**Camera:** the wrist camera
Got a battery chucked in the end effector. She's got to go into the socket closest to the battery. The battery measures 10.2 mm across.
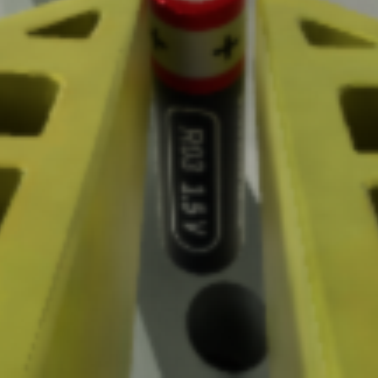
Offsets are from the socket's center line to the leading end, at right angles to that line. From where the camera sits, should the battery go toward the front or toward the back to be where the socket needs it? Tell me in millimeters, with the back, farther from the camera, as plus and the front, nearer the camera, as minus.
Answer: -1.1 mm
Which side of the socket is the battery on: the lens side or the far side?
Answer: the far side
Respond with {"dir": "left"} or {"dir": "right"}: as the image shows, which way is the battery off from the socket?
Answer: {"dir": "left"}
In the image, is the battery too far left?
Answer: Yes
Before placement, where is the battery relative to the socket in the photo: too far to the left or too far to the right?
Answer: It's too far to the left.
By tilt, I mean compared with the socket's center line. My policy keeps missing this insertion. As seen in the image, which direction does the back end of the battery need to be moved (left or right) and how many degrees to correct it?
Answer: Right, 5 degrees
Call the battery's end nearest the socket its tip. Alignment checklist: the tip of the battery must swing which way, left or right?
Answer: left
